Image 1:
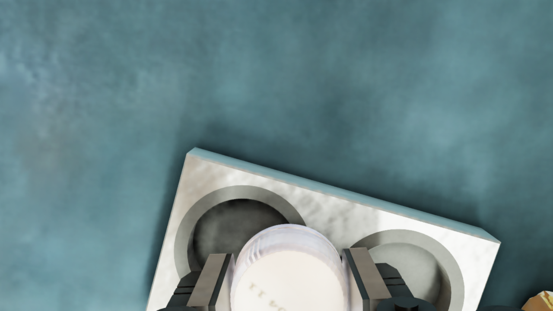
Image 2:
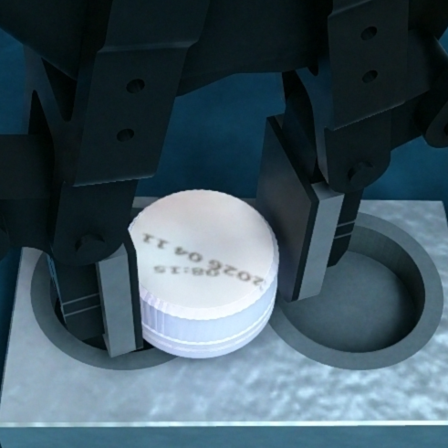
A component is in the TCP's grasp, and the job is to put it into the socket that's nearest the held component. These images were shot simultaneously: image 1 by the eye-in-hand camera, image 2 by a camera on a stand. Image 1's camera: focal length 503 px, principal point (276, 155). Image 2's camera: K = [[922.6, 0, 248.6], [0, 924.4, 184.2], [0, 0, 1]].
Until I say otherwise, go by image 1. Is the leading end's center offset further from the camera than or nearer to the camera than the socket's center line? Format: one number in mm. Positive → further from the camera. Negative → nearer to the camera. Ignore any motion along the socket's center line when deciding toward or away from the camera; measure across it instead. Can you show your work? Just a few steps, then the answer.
Image 1: leading end at (288, 276), socket at (242, 253)
Image 2: leading end at (198, 290), socket at (128, 283)
Let g be the gap along the axis, d the offset away from image 1's camera, and s the offset to the right in image 1
s ≈ 14.4 mm
In image 1 it looks 3.9 mm out along the axis: 0.33 g + 0.93 d - 0.13 s = 3.9
In image 2 it looks -2.7 mm out along the axis: 0.56 g - 0.83 d + 0.09 s = -2.7
Solving: g = 1.4 mm, d = 5.7 mm
Answer: 5.7
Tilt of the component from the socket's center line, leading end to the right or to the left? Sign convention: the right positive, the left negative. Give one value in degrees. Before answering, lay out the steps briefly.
Leading end at (288, 276)
10 mm back along its center line: (289, 290)
If it were straight, that would be at (289, 290)
The difference has a component of 0.3 px to the left
At about 3.55 px/mm, that's 0.3 / 3.55 = 0.1 mm
Its rear end leans asin(0.1 / 10) = 1° that way, so its leading end points to the right
Answer: 1
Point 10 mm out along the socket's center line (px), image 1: (240, 265)
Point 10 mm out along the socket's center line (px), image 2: (127, 256)
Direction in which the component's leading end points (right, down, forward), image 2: [-0.06, 0.64, 0.77]
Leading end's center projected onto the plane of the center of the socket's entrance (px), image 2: (198, 294)
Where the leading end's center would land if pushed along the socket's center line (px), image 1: (288, 274)
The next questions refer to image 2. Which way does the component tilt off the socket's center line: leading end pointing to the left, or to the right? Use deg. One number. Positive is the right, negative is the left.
0
